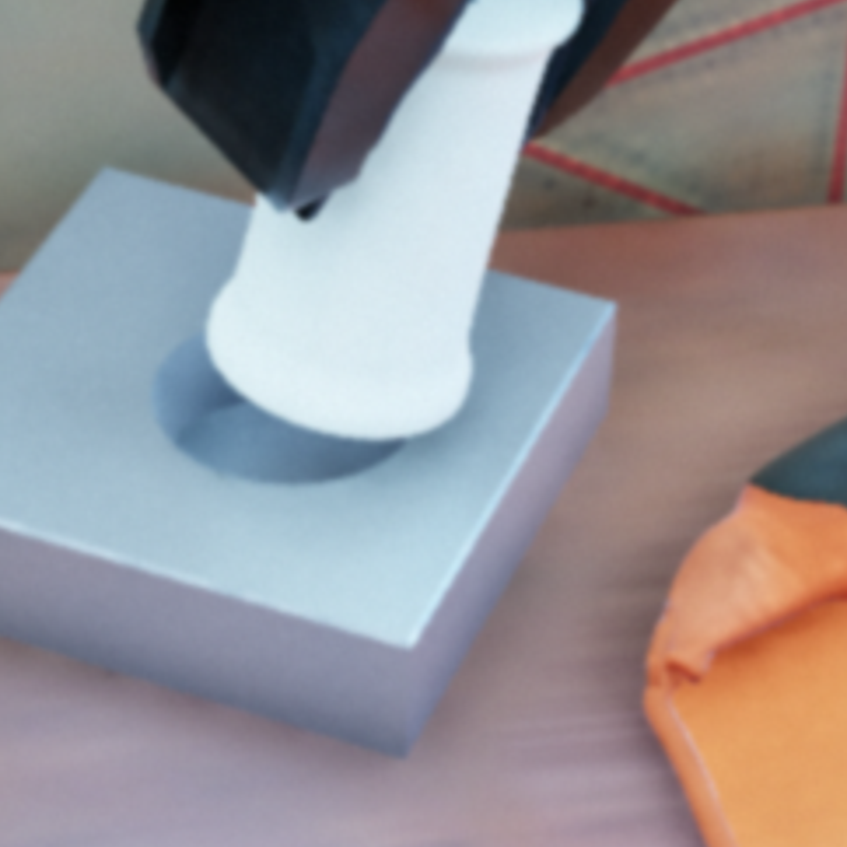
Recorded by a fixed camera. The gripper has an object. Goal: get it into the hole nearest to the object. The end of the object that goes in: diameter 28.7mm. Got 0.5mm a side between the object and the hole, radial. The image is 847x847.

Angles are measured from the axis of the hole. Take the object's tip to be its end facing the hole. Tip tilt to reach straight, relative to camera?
5° away from the camera.
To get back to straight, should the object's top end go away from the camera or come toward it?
Toward
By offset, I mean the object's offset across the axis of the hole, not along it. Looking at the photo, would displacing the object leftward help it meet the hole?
Yes
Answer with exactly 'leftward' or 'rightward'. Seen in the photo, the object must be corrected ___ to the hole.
leftward
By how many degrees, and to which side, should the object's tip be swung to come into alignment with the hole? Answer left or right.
11 degrees, right
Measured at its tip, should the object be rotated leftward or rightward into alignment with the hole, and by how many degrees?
Rightward, 11°
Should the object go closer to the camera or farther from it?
Farther
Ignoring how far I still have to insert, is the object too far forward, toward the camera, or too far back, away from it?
It's too far forward.
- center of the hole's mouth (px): [287, 397]
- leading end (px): [335, 364]
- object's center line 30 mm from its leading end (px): [399, 128]
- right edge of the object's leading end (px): [465, 389]
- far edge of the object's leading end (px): [334, 292]
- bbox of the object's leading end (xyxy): [204, 288, 465, 443]
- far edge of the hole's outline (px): [290, 313]
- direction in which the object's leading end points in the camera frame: [-0.20, 0.82, 0.53]
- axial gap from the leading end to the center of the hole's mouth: 8 mm
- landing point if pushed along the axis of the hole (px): [333, 419]
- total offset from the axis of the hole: 6 mm
